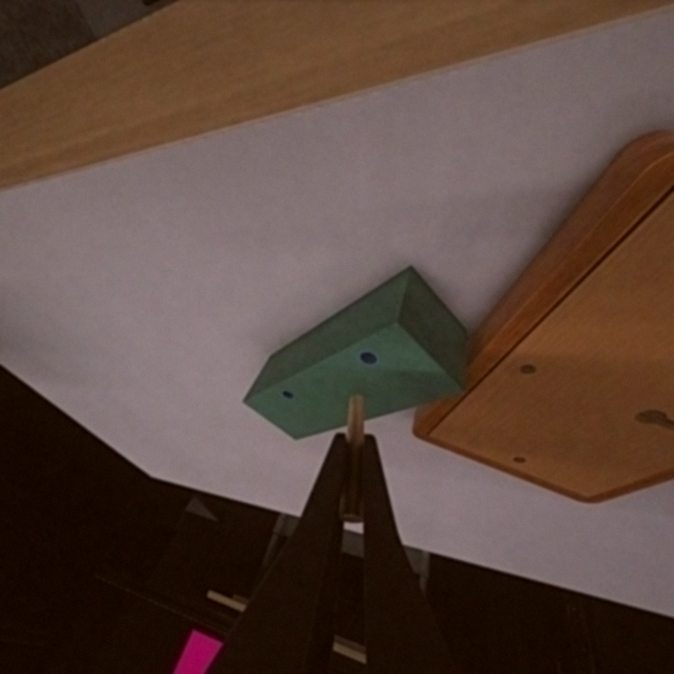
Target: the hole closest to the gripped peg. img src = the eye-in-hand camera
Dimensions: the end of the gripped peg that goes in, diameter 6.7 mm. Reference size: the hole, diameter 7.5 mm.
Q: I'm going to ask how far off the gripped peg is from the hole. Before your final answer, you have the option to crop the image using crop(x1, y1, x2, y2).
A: crop(300, 300, 490, 490)
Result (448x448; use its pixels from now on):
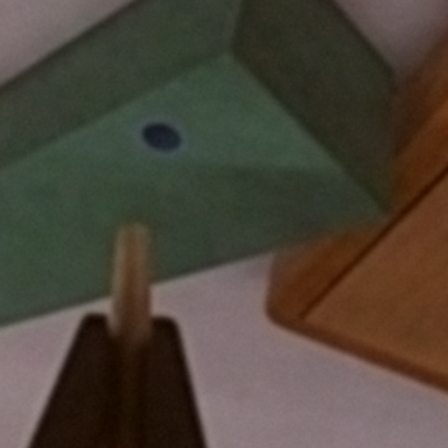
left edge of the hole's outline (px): [141, 131]
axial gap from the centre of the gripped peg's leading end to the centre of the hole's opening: 20.9 mm
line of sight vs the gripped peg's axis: 57°
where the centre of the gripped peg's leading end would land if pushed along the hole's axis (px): [162, 138]
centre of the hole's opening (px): [161, 137]
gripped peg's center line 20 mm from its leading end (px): [129, 354]
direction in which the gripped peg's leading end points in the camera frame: [0.08, -0.71, 0.70]
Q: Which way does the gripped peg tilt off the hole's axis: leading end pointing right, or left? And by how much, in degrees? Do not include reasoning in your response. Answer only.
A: 13° left
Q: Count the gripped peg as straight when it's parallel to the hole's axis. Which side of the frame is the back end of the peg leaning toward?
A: Right
